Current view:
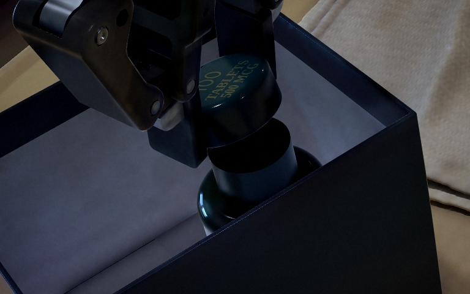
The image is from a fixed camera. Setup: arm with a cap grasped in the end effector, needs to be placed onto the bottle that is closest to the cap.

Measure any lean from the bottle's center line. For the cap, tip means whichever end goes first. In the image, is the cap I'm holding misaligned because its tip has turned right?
Yes
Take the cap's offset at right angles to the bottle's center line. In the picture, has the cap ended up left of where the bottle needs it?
Yes
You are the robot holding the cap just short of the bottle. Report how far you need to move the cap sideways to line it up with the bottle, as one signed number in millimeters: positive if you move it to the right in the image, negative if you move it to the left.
+2.9 mm
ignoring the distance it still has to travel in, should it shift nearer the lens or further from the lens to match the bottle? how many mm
nearer the lens, 8.5 mm
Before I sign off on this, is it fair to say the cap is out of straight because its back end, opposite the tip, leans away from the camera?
Yes
